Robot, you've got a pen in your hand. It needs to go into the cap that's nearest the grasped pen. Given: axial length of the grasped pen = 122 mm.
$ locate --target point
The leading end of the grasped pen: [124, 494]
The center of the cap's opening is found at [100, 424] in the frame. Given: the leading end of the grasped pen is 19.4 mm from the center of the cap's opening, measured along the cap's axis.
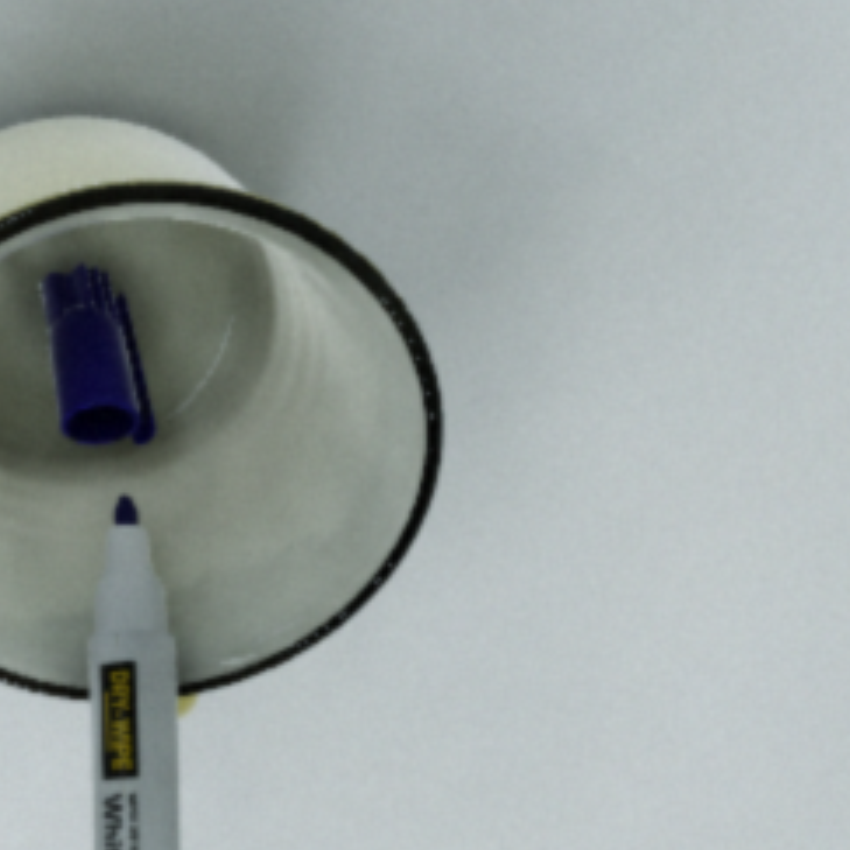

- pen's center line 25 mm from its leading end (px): [131, 622]
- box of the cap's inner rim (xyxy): [66, 405, 134, 442]
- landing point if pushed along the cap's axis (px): [110, 409]
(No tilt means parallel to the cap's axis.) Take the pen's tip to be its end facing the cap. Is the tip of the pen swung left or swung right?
It's swung right.
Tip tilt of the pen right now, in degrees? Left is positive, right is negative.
-5°
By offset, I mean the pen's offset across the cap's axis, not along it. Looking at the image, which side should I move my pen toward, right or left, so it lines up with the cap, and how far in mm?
Left, 2.3 mm
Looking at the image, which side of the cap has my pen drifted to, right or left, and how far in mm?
Right, 2.3 mm
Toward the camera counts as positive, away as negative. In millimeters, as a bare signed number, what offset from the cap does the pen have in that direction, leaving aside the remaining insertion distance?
4.7
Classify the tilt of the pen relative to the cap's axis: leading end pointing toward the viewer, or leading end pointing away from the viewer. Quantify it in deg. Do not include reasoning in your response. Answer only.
5 deg toward
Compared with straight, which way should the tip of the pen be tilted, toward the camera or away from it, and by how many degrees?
Away from the camera, 5°
